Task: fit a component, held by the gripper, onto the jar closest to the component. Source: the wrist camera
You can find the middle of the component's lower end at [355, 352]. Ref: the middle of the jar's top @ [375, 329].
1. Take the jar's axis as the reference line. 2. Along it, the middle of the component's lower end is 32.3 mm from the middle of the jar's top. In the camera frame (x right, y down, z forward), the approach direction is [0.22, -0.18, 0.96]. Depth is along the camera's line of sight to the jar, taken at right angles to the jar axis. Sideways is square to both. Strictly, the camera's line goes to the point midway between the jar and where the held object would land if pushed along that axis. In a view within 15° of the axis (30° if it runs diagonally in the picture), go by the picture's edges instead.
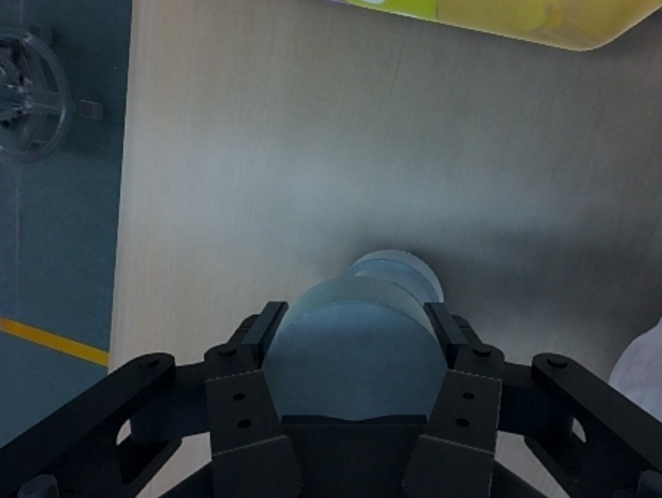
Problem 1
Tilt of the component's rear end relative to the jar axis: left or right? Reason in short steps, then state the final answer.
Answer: Leading end at [355, 352]
20 mm back along its center line: [355, 385]
If it were straight, that would be at [338, 383]
The difference has a component of 16.3 px right
At about 3.53 px/mm, that's 16.3 / 3.53 = 4.6 mm
Its rear end leans asin(4.6 / 20) = 13° that way, so its leading end points left
Final answer: right
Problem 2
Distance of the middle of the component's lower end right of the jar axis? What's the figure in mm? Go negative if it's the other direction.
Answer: -2.7
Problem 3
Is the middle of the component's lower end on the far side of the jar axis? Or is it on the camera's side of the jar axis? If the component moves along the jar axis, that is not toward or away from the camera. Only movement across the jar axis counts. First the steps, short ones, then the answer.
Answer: Leading end at [355, 352], jar at [375, 329]
Gap along the axis ≈ 32.3 mm
Pushed straight on, it lands at [375, 316]
Its miss has a component of 11.2 px towards the camera
Scale that way ≈ 2.25 px/mm
Offset = 11.2 / 2.25 = 5.0 mm
Final answer: camera's side
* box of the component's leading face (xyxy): [274, 275, 435, 422]
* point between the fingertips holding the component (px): [356, 329]
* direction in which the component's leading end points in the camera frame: [-0.02, -0.21, 0.98]
